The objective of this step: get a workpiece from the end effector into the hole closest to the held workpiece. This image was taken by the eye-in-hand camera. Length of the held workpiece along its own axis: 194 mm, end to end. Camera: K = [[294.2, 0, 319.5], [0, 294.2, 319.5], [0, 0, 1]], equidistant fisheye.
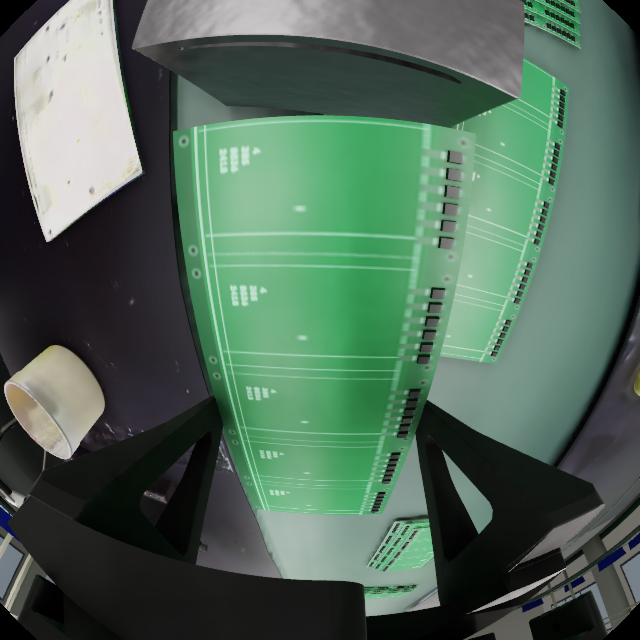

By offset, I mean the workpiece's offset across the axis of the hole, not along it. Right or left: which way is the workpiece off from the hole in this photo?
It's off to the right.

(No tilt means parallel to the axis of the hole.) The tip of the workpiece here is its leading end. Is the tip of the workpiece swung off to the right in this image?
No.

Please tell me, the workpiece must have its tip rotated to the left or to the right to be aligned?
To the right.

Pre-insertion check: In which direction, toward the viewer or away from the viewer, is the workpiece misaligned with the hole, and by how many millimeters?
Toward the viewer, 4.8 mm

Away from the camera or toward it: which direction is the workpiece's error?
Toward the camera.

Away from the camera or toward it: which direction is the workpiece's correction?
Away from the camera.

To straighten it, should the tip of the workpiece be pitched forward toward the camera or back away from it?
The tip should be pitched back away from the camera.

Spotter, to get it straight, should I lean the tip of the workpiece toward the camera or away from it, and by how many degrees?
Away from the camera, 3°
